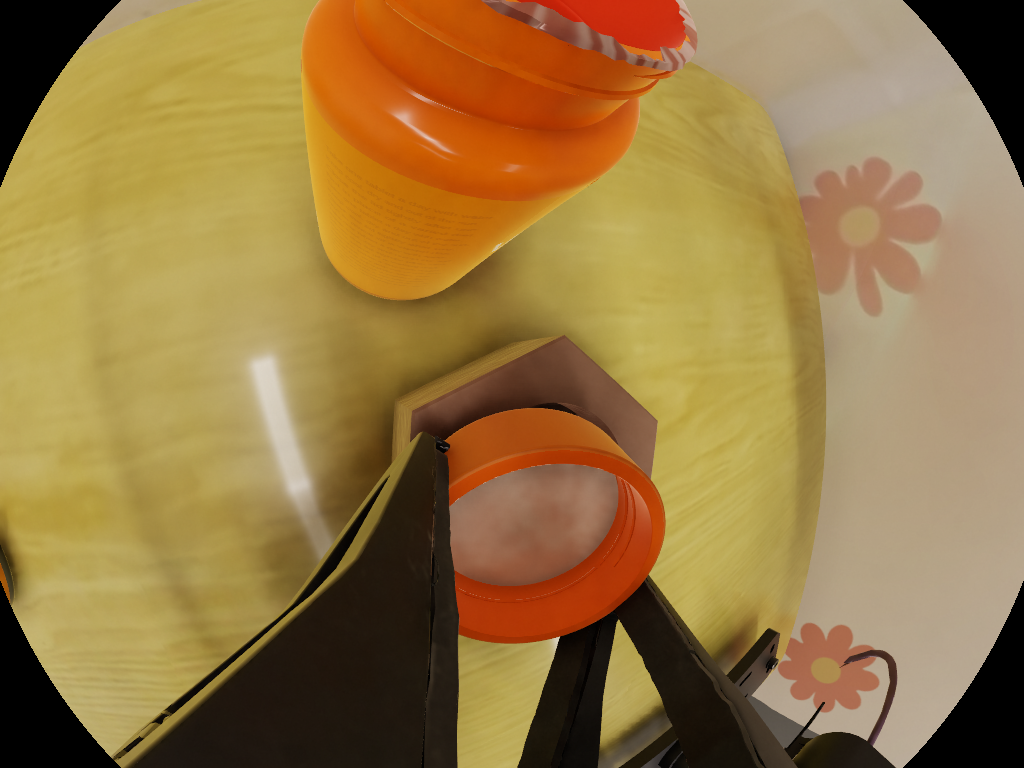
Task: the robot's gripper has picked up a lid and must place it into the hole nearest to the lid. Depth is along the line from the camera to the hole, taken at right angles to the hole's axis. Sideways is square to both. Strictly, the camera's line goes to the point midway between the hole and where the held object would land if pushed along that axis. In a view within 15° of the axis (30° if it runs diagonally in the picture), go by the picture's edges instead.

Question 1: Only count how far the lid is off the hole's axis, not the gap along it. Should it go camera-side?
No.
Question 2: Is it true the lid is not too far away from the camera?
Yes
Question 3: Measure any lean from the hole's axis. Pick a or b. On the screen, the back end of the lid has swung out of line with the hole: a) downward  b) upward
a
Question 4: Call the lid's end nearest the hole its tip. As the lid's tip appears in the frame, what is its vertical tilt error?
Tip tilted up
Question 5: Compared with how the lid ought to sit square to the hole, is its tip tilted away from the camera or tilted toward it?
Away from the camera
